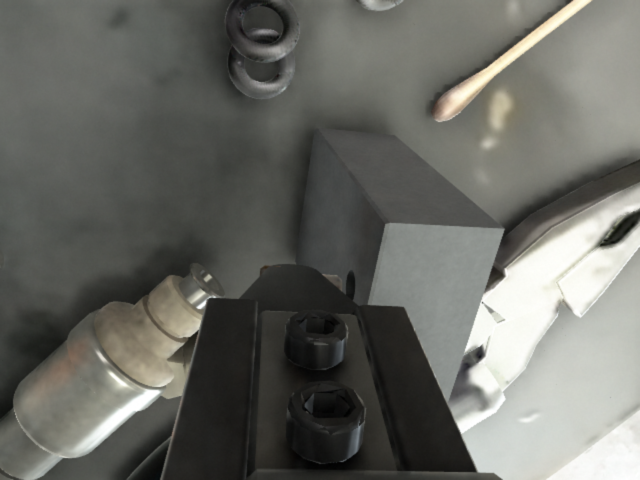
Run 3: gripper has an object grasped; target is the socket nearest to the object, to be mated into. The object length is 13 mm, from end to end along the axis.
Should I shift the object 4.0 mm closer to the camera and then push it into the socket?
No. That move goes the wrong way. Tilt the object's back end 12° closer to the camera, pivoting on its leading end. Shift the object 4.0 mm farther from the camera. Then push it straight in.
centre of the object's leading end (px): x=341, y=287
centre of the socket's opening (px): x=350, y=286
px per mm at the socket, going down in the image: 5.8
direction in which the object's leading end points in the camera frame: [1.00, 0.04, 0.05]
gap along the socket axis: 2.8 mm
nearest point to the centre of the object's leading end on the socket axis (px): x=334, y=286
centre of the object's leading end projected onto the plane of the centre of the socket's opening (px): x=358, y=288
